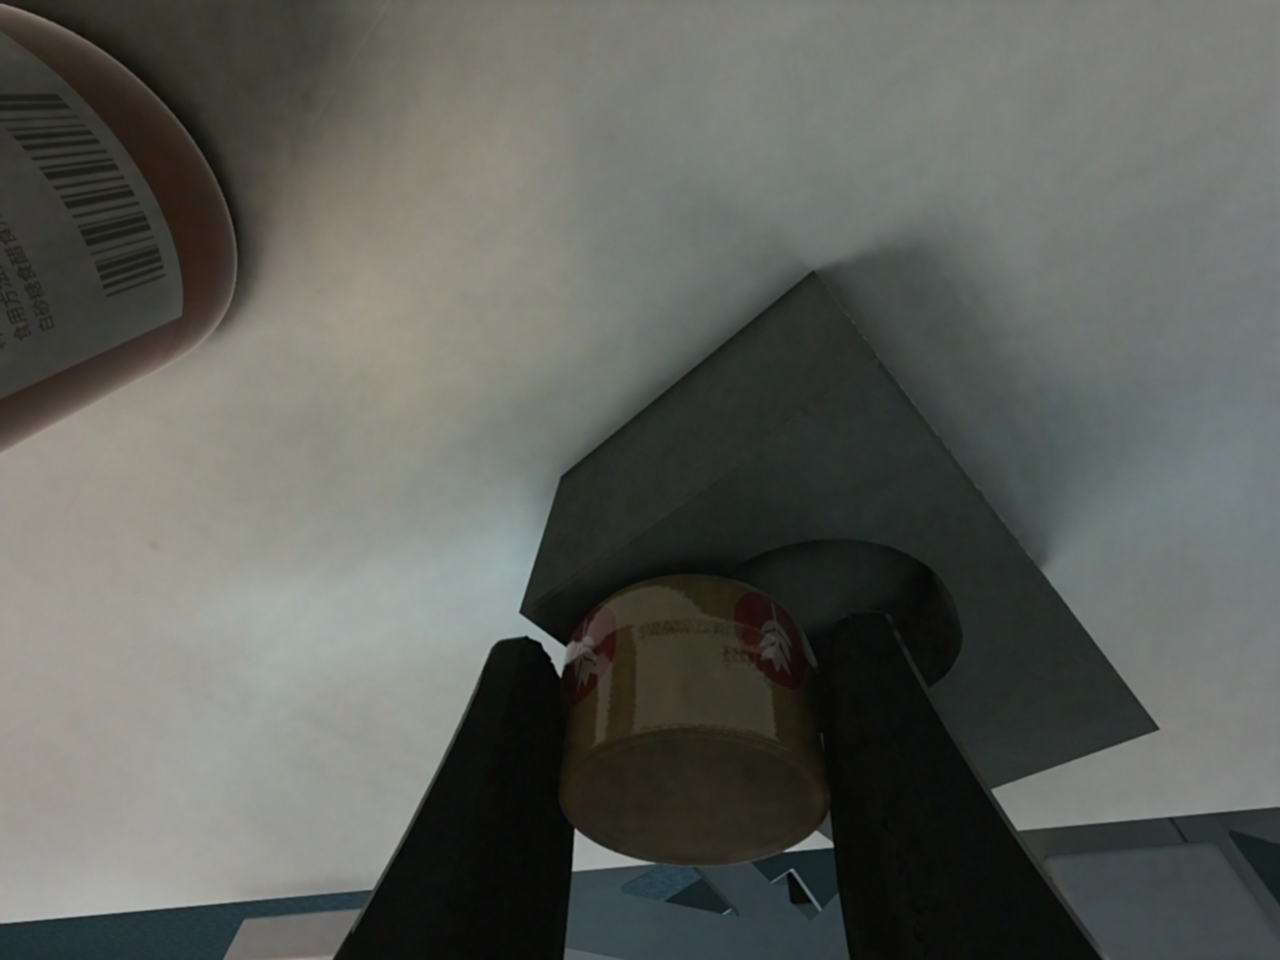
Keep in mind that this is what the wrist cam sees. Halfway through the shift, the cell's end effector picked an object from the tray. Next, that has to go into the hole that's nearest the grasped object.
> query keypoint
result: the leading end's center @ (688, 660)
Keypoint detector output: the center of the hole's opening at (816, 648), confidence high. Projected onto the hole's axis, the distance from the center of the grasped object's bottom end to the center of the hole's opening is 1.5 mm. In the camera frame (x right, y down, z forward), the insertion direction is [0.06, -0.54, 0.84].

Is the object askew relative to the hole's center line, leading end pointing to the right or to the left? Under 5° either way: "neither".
neither
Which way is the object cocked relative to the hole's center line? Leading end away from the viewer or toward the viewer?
Toward
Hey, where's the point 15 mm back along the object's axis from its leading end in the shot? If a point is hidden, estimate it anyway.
(691, 756)
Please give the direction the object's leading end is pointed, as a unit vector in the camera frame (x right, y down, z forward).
[0.04, -0.57, 0.82]
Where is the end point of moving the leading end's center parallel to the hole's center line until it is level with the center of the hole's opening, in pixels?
(688, 652)
